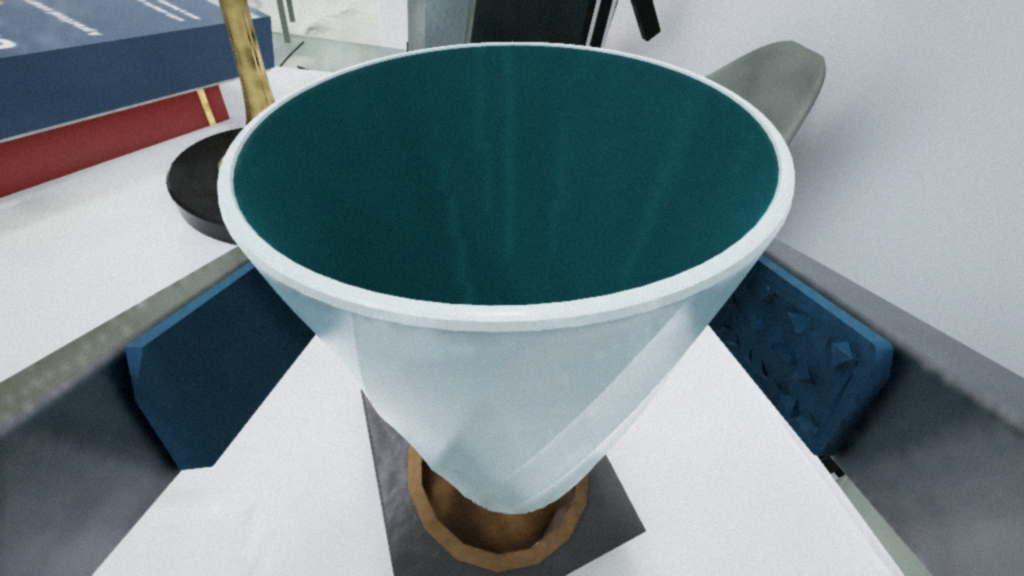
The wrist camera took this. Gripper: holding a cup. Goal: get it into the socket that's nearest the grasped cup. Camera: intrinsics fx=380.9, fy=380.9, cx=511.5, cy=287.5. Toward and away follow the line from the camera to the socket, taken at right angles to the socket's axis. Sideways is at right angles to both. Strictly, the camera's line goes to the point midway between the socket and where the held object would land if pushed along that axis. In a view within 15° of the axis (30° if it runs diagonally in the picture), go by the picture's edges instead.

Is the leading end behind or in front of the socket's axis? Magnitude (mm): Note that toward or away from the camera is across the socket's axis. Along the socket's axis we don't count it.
3.5 mm behind

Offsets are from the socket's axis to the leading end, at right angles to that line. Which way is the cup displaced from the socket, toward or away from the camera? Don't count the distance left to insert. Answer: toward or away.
away

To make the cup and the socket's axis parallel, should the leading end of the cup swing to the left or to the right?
left

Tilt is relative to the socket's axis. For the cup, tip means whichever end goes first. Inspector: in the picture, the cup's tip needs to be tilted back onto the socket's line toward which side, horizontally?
Left
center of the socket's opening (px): [501, 457]
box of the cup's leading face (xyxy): [440, 369, 585, 514]
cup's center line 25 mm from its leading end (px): [512, 404]
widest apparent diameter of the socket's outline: 170 px
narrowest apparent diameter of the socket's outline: 155 px
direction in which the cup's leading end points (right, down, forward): [0.01, 0.68, 0.73]
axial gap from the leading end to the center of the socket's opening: 20.0 mm
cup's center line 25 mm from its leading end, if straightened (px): [527, 406]
